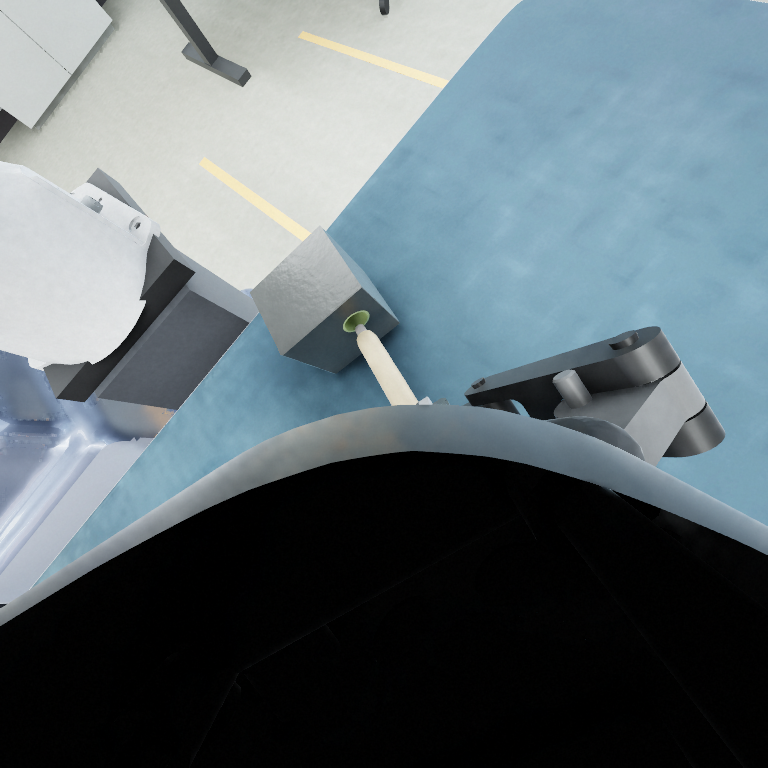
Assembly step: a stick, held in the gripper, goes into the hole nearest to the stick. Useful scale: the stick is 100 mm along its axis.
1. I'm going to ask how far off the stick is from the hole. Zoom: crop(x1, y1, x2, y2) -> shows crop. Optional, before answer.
crop(340, 270, 460, 390)
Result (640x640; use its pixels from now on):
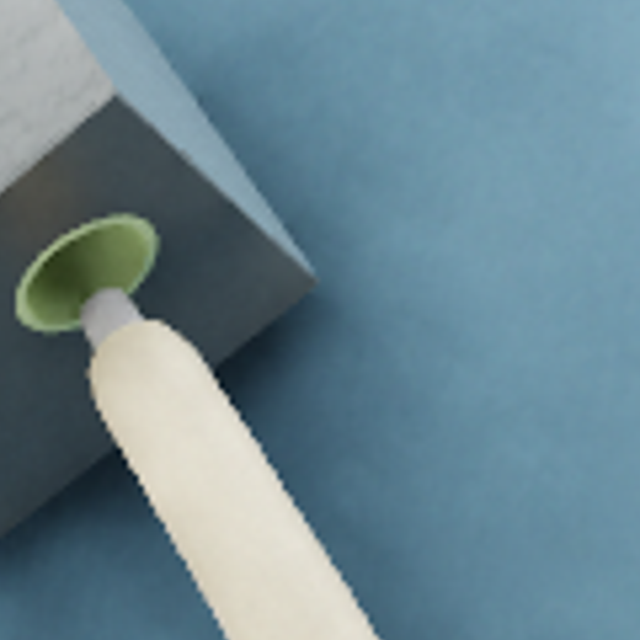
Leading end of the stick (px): (100, 303)
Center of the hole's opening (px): (87, 275)
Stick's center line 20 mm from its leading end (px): (179, 435)
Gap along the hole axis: 2.7 mm
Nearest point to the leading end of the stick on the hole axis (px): (99, 293)
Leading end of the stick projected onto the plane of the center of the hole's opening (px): (88, 285)
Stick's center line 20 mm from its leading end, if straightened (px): (186, 439)
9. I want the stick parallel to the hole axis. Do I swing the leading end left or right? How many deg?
1 deg left
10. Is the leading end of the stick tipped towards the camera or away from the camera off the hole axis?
Away
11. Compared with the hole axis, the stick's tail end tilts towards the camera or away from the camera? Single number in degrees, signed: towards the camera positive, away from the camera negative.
5
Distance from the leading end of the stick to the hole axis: 1.9 mm
